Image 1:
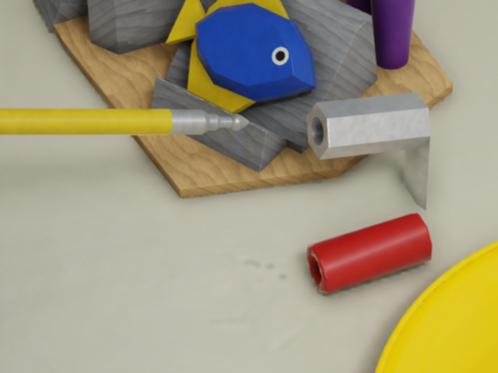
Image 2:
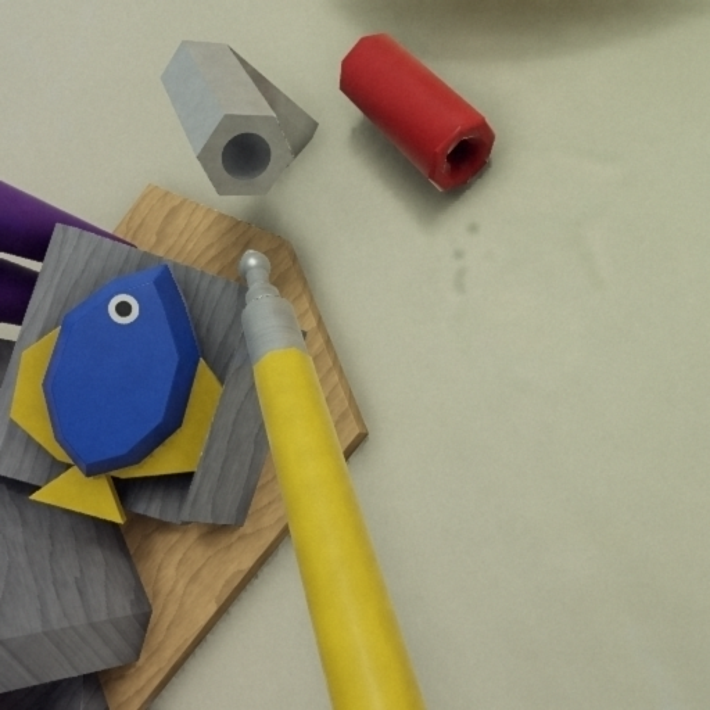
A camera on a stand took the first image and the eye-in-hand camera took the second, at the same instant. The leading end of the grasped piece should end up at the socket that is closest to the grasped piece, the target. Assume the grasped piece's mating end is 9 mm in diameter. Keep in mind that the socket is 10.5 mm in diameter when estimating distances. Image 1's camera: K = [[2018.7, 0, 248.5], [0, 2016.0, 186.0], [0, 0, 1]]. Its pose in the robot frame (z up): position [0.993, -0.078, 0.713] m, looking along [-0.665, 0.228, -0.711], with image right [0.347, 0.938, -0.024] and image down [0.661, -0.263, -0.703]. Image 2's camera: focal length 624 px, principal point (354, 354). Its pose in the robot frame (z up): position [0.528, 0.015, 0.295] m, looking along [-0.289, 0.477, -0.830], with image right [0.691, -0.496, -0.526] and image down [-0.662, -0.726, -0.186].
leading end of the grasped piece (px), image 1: (248, 122)
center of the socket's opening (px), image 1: (317, 131)
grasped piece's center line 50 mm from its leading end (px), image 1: (114, 121)
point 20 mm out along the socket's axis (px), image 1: (266, 136)
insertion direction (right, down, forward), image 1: [0.92, -0.11, 0.37]
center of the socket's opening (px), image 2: (246, 156)
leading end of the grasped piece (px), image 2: (250, 253)
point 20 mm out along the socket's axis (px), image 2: (274, 207)
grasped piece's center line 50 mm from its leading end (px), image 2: (312, 475)
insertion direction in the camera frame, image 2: [-0.38, -0.67, 0.64]
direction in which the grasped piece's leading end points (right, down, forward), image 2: [-0.28, -0.71, 0.65]
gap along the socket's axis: 23.8 mm
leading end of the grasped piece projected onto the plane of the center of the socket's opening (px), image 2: (220, 189)
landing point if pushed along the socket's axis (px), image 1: (308, 115)
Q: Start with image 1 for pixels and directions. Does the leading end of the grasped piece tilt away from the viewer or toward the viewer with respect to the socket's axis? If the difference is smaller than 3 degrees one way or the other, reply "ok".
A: ok
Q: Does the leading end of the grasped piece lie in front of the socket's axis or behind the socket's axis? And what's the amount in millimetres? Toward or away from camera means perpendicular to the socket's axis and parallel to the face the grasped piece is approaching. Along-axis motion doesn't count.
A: behind, 6.7 mm
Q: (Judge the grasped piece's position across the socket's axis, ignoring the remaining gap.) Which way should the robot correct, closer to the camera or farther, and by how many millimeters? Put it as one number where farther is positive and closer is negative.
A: -6.7 mm
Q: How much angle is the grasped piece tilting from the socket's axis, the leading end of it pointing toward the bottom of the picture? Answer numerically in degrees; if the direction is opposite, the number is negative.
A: 5.8
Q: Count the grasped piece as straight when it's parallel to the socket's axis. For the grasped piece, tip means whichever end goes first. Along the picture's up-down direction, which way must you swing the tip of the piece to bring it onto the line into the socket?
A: Upward
